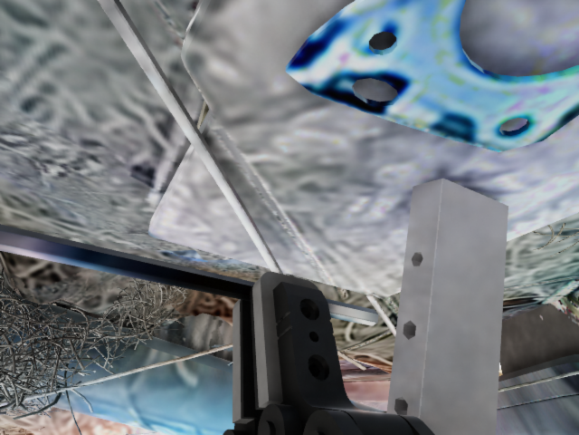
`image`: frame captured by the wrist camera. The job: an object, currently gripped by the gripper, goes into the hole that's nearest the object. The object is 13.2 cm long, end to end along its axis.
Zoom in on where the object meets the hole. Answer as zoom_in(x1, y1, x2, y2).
zoom_in(290, 250, 430, 390)
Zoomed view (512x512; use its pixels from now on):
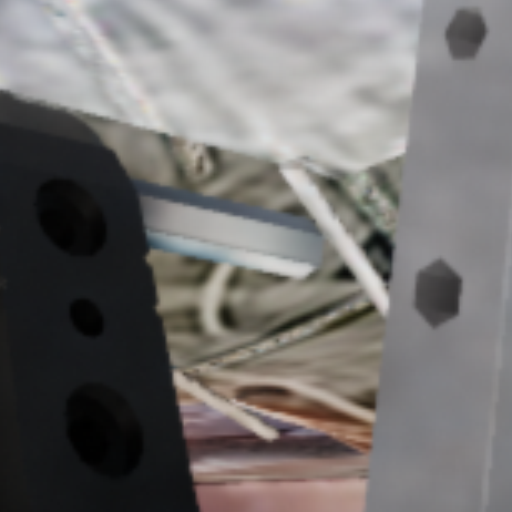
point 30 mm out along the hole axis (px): [206, 247]
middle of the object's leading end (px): [304, 248]
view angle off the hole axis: 46.2°
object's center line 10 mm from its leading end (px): [228, 232]

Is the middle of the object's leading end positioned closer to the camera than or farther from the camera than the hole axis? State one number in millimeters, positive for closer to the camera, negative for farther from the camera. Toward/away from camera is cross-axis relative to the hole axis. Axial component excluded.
-0.2
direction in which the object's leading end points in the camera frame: [0.85, 0.28, 0.45]
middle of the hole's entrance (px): [437, 292]
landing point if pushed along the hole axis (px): [438, 275]

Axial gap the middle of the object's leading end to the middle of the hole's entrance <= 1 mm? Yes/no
no

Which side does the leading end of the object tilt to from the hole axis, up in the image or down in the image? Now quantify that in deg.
0.5° down

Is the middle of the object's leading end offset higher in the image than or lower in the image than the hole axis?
higher

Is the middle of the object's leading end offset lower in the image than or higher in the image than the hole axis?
higher
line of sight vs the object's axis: 47.9°
